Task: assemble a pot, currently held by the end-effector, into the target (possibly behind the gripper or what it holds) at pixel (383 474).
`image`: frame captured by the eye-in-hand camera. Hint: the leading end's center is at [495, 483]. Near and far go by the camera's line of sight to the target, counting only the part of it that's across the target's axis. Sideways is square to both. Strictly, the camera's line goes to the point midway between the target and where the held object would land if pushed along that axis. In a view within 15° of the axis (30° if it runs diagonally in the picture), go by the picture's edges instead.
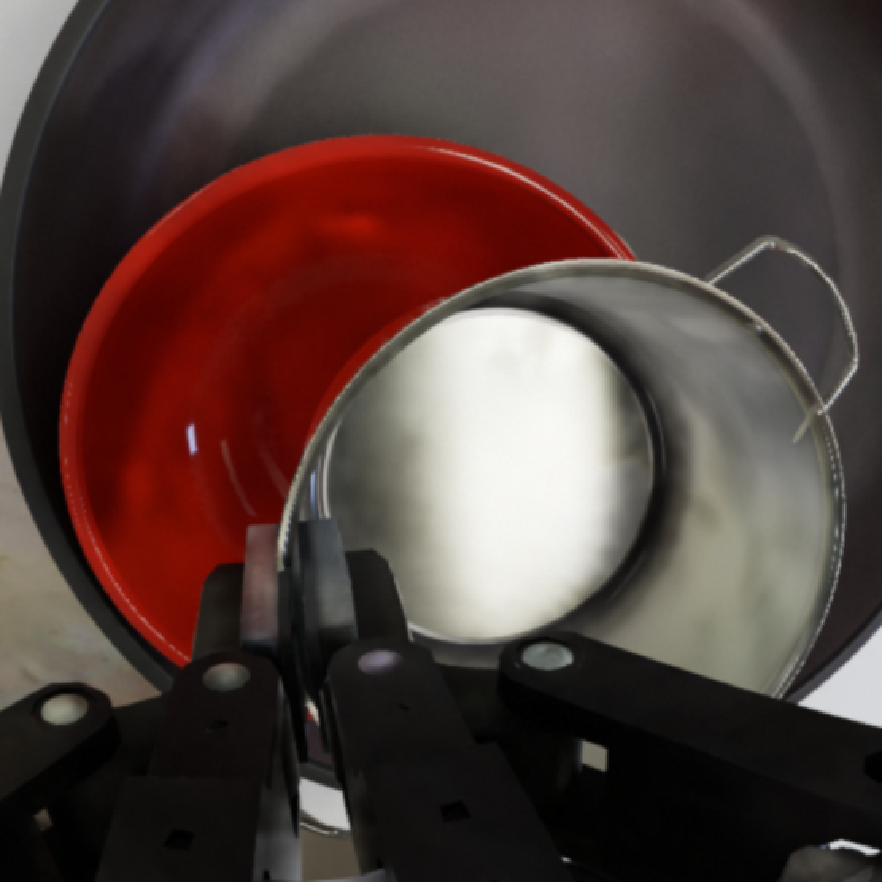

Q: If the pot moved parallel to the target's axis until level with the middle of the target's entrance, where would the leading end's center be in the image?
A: [485, 465]

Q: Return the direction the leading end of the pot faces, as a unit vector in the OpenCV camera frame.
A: [-0.04, 0.00, 1.00]

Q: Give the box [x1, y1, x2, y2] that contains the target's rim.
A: [78, 155, 668, 711]

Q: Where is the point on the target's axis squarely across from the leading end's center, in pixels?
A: [387, 494]

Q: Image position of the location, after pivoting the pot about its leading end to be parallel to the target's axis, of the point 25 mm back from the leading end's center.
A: [522, 531]

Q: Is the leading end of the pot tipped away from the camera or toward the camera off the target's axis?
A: away

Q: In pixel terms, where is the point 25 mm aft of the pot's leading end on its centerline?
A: [523, 509]

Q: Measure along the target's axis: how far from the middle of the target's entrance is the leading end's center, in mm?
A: 11.7 mm
